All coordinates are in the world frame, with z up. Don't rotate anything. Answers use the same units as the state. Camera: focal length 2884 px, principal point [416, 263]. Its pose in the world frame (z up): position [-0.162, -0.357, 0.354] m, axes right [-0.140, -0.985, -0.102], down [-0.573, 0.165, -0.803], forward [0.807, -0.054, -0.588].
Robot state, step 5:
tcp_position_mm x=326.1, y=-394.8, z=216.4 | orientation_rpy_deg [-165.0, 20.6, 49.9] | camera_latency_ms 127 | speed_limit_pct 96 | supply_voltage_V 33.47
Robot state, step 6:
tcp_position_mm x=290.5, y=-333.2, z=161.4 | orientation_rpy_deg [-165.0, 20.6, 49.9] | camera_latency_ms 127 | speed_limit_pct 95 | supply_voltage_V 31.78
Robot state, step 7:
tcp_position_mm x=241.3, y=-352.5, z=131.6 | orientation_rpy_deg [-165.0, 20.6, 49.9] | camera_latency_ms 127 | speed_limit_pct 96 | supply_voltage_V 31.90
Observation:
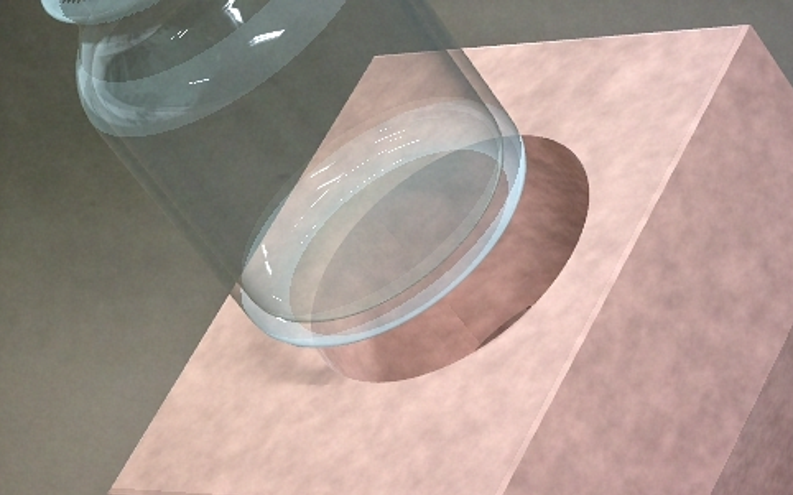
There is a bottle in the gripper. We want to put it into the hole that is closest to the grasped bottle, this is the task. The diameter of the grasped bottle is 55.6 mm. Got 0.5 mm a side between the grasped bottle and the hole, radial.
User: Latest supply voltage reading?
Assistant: 31.90 V
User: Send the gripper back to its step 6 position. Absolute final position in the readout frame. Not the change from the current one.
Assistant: x=290.5, y=-333.2, z=161.4
